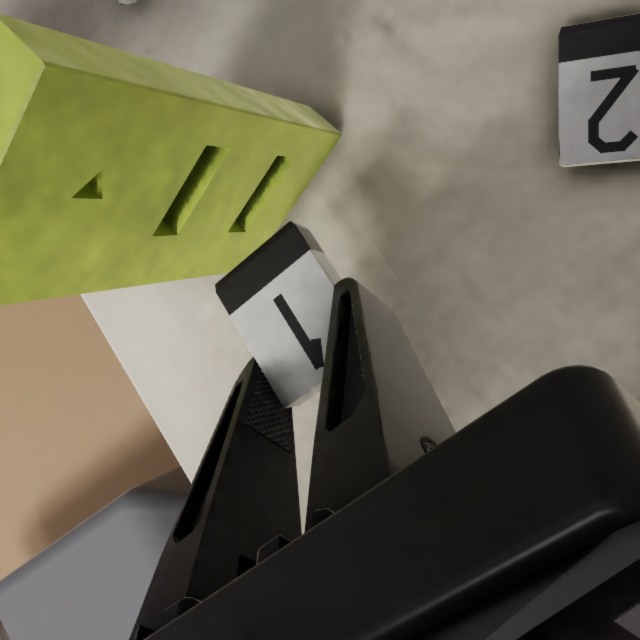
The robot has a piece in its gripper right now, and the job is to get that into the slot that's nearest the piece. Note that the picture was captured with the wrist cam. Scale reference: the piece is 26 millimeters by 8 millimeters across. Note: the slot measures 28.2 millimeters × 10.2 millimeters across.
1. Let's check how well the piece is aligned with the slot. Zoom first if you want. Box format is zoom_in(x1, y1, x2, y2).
zoom_in(80, 140, 430, 490)
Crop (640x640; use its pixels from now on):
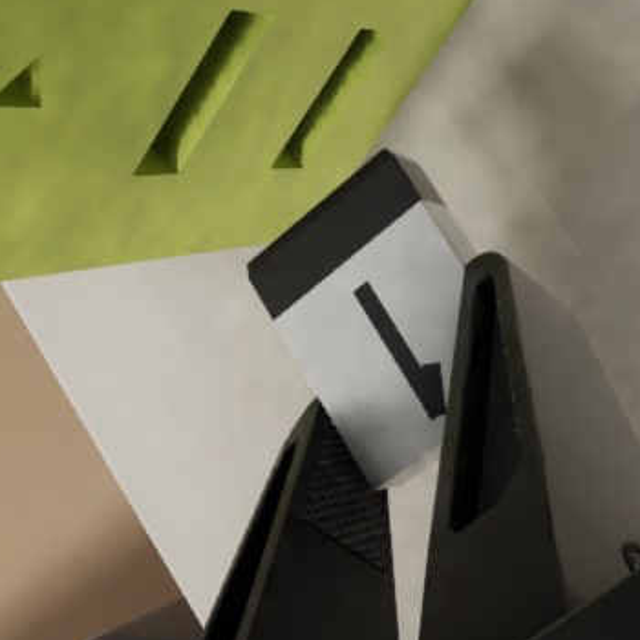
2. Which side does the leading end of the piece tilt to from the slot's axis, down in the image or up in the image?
Up
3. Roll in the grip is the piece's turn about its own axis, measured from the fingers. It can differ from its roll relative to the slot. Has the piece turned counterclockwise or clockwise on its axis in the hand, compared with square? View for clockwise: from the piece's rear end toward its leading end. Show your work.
Across its leading end, its midline runs from [257, 267] to [398, 148]
Square in the fingers, that would run from [263, 268] to [392, 147]
So it's rolled about 7° clockwise
Answer: Clockwise
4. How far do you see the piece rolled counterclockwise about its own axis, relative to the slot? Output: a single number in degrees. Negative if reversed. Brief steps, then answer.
Across its leading end, its midline runs from [257, 267] to [398, 148]
Matched to the slot, that would run from [265, 268] to [390, 146]
So it's rolled about 9° clockwise
Answer: -9
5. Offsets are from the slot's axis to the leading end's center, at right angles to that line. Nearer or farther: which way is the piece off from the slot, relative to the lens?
Nearer
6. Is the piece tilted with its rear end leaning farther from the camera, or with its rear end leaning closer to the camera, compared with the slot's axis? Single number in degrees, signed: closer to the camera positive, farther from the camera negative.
2
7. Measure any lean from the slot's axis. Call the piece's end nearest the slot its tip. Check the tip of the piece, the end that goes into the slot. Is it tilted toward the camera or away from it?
Away from it
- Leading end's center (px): [325, 209]
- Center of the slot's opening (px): [203, 96]
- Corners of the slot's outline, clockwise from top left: [231, 9], [275, 15], [178, 173], [132, 176]
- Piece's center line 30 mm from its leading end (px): [443, 399]
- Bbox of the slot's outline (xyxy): [132, 9, 275, 176]
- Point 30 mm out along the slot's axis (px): [349, 238]
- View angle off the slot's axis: 61°
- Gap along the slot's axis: 25.9 mm
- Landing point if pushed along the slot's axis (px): [198, 86]
